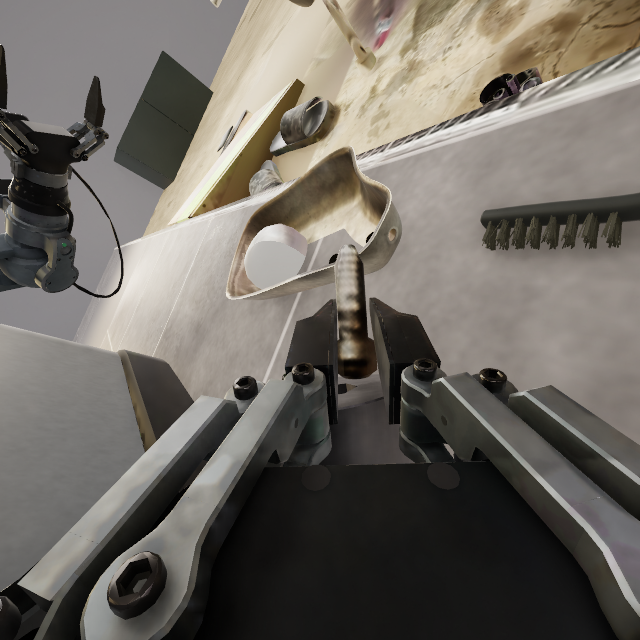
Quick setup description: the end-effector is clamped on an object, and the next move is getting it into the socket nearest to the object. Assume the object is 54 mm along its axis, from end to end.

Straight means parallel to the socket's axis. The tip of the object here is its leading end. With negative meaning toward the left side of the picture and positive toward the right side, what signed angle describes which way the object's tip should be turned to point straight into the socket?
+5°
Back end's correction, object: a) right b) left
b
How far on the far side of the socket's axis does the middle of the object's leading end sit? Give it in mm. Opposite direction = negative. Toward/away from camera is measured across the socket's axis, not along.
-1
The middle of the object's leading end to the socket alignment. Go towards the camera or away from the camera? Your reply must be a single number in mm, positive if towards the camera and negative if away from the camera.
-1
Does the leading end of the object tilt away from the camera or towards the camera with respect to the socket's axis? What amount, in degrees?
away, 5°
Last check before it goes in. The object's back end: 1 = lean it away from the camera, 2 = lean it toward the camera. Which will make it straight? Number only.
1
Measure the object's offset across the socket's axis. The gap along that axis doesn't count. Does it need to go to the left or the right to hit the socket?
left
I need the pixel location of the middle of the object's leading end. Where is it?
(356, 376)
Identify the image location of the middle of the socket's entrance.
(332, 389)
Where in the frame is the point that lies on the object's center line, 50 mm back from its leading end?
(348, 256)
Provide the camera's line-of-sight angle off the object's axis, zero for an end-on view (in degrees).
75°
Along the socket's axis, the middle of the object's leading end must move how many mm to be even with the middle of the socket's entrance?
4 mm
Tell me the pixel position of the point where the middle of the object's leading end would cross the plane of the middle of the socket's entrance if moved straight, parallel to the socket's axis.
(357, 386)
